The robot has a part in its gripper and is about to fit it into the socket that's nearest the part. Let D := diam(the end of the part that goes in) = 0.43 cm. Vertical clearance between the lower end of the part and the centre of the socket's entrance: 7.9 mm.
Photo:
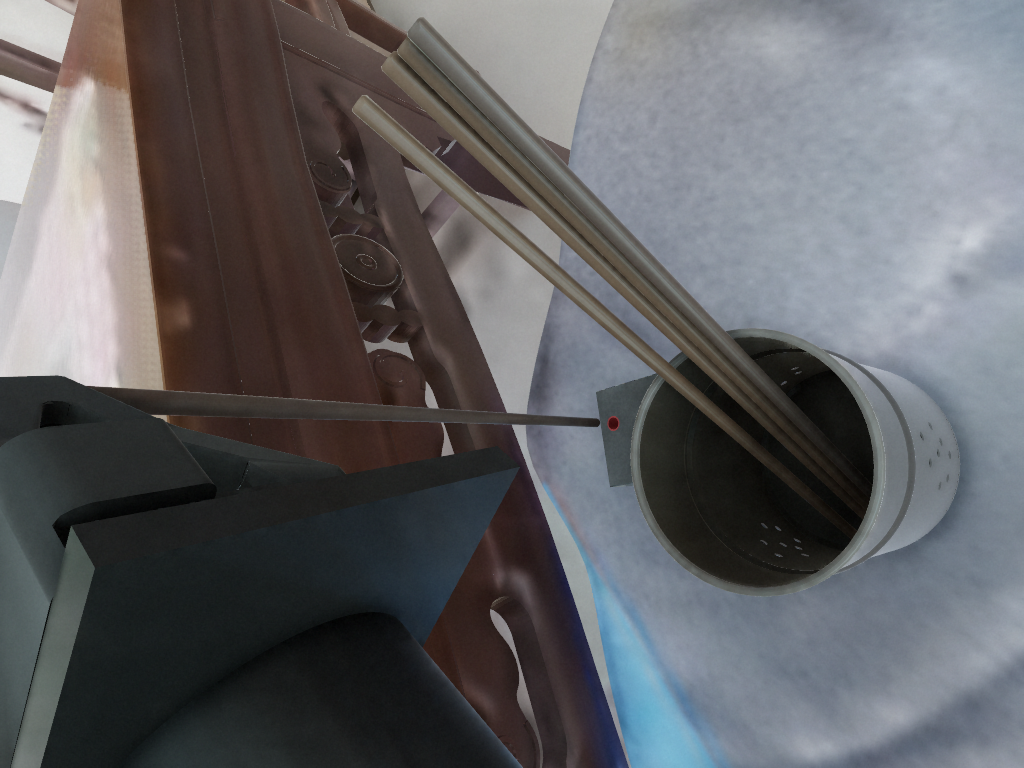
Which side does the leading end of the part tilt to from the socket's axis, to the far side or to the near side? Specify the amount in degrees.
0°
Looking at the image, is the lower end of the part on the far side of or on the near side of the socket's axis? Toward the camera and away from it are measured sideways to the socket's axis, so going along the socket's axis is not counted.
far side
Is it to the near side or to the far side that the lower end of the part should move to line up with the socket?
near side
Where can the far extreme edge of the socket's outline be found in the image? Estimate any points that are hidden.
[608, 423]
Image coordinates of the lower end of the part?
[597, 422]
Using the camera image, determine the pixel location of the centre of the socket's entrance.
[613, 423]
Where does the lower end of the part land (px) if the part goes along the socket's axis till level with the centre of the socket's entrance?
[608, 423]
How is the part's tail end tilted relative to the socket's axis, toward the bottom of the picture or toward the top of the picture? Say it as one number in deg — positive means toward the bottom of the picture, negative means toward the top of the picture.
0
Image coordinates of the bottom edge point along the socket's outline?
[613, 429]
